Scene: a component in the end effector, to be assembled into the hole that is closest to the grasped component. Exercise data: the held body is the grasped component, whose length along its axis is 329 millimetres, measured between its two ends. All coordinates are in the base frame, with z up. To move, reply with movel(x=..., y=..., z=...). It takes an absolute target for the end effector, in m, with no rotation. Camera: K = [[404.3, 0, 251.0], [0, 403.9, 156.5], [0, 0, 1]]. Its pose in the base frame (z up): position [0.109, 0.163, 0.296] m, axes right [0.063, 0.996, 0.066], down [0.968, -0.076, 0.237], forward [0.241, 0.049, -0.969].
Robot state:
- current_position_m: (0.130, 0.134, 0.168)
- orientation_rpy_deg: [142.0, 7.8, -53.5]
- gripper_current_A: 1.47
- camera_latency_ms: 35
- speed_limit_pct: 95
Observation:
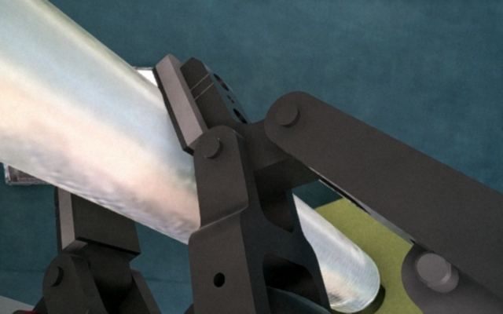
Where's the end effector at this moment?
(0.130, 0.134, 0.168)
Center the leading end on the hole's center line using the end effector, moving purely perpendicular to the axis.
movel(x=0.131, y=0.133, z=0.169)
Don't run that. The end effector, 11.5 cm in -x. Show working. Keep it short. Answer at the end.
Now at (0.130, 0.134, 0.168)
Move by (-0.115, 0.000, 0.000)
x: 0.130 - 0.115 = 0.015
y: 0.134 + 0.000 = 0.134
z: 0.168 + 0.000 = 0.168
Answer: movel(x=0.015, y=0.134, z=0.168)
